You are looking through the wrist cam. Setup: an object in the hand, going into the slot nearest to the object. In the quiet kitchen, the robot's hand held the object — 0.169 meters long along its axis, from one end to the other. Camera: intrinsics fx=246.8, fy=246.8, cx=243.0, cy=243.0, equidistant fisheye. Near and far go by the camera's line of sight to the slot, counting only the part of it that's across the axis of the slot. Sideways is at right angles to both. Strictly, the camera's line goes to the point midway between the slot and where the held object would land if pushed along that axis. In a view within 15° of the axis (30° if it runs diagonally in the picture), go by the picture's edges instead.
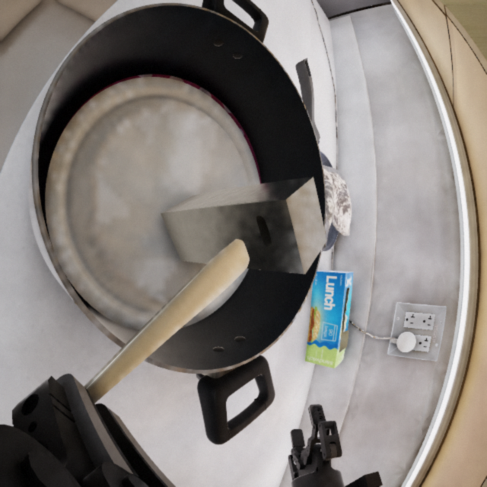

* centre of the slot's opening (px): [264, 231]
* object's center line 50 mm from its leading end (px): [160, 330]
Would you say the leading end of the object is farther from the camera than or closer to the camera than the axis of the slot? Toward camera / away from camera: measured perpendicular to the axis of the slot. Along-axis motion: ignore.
closer
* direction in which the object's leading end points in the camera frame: [0.55, -0.50, 0.66]
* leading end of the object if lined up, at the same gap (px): [238, 255]
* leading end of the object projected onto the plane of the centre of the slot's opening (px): [271, 226]
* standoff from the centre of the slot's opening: 23.1 mm
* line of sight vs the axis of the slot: 43 deg
